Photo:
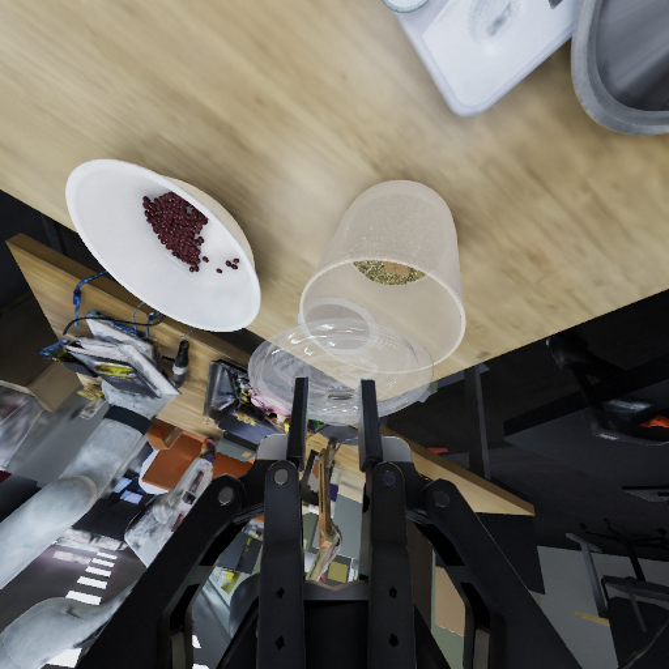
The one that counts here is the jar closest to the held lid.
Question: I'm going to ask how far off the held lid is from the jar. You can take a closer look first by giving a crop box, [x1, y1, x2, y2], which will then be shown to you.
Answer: [200, 120, 540, 460]
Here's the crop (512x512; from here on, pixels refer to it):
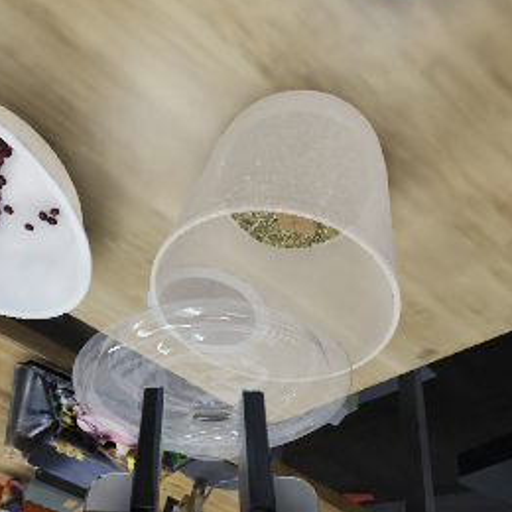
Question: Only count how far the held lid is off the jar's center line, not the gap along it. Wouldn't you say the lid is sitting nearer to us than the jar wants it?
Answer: No
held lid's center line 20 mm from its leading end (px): (212, 418)
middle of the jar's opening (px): (265, 312)
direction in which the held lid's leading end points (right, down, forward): [0.00, -0.77, 0.64]
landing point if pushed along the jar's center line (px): (224, 323)
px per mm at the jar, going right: 2.8
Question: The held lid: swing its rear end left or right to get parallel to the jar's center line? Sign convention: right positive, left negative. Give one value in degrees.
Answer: -14
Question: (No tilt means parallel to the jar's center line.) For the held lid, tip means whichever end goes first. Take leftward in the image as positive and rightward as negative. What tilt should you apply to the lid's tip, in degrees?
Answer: -14°
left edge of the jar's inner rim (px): (154, 285)
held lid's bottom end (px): (211, 367)
